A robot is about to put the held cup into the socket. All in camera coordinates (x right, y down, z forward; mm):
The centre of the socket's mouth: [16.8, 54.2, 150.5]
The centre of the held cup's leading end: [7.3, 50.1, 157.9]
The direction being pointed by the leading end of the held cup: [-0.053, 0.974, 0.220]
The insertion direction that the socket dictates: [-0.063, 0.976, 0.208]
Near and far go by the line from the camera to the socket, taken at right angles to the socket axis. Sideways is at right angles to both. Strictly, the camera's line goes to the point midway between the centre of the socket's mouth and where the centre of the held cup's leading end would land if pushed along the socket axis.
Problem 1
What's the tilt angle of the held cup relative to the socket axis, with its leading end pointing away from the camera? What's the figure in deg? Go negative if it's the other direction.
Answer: 0.8
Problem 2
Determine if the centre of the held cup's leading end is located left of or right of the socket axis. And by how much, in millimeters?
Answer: Left, 10.6 mm
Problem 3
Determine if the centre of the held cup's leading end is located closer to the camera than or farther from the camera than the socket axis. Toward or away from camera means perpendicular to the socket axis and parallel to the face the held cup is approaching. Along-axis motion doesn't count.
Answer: Farther
